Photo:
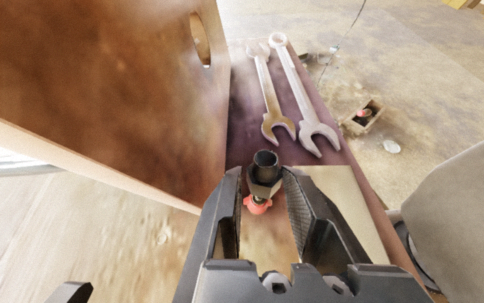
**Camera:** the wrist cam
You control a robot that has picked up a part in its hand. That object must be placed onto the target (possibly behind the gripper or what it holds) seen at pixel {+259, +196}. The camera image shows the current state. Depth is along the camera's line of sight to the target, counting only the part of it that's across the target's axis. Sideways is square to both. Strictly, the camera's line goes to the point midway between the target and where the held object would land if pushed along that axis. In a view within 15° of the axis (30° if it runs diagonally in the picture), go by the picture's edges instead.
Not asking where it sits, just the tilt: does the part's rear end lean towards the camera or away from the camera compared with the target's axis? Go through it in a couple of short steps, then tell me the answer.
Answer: Leading end at [262, 184]
30 mm back along its center line: [266, 158]
If it were straight, that would be at [268, 167]
The difference has a component of 8.7 px away from the camera
At about 1.52 px/mm, that's 8.7 / 1.52 = 5.7 mm
Its rear end leans asin(5.7 / 30) = 11° that way, so its leading end points towards the camera
Answer: away
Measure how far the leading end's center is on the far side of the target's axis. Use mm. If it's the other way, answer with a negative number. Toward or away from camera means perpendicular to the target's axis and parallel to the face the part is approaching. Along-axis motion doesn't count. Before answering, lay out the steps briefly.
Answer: Leading end at [262, 184], target at [259, 196]
Gap along the axis ≈ 3.8 mm
Pushed straight on, it lands at [262, 185]
Its miss has a component of 11.0 px away from the camera
Scale that way ≈ 1.31 px/mm
Offset = 11.0 / 1.31 = 8.4 mm
Answer: 8.4
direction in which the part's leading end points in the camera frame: [0.03, 0.67, 0.74]
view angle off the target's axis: 15°
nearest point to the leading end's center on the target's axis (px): [259, 195]
